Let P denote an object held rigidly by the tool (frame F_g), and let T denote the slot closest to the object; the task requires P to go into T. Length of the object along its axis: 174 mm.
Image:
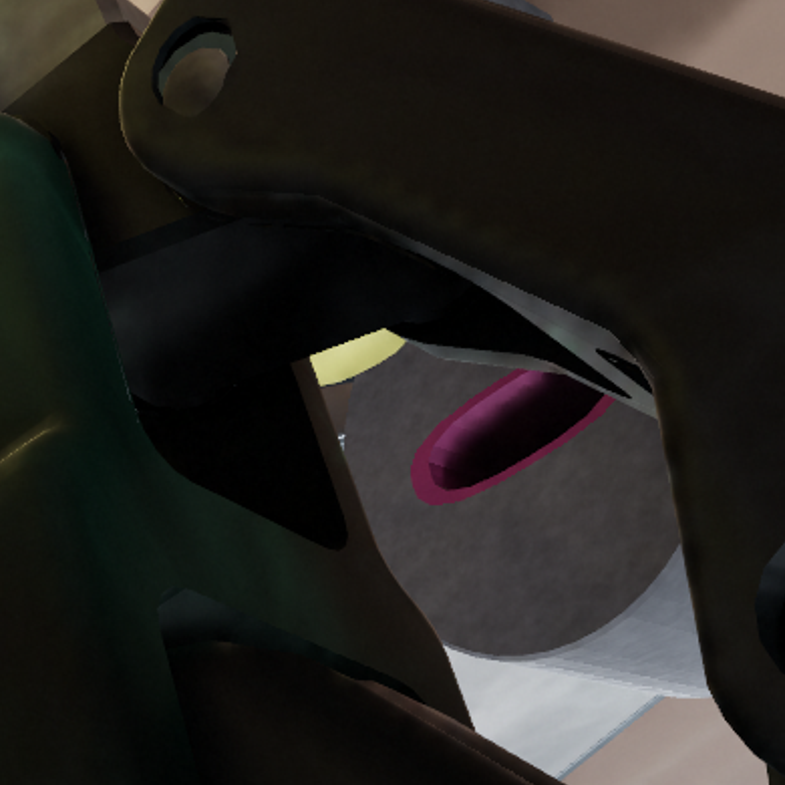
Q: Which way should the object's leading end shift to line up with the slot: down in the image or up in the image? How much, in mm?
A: 1.1 mm down
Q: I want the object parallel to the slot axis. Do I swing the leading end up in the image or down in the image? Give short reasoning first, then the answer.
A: Leading end at (369, 358)
10 mm back along its center line: (319, 322)
If it were straight, that would be at (306, 336)
The difference has a component of 17.0 px up in the image
At about 9.97 px/mm, that's 17.0 / 9.97 = 1.7 mm
Its tail end leans asin(1.7 / 10) = 10° that way, so its leading end points down in the image
=> up
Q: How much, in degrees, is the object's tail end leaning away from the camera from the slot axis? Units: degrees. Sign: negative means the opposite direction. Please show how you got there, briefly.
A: If it were straight, the object would be seen about 43° from end-on
It's seen about 38° from end-on
Its tail end leans 43 - 38 = 5° closer to the camera, so its leading end points farther from the camera
=> -5
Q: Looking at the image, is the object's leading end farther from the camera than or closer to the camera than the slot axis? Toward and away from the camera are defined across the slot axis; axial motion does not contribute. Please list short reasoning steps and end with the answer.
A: Leading end at (369, 358), slot at (517, 420)
Gap along the axis ≈ 22.2 mm
Pushed straight in, it lands at (497, 402)
Its miss has a component of 24.3 px farther from the camera
Scale that way ≈ 7.16 px/mm
Offset = 24.3 / 7.16 = 3.4 mm
=> farther
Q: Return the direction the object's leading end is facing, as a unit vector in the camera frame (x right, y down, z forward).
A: [0.55, 0.46, 0.70]
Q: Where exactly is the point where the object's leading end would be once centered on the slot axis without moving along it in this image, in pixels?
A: (389, 376)
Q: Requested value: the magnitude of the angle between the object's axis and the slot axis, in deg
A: 11
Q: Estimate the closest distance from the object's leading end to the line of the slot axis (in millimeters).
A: 3.6
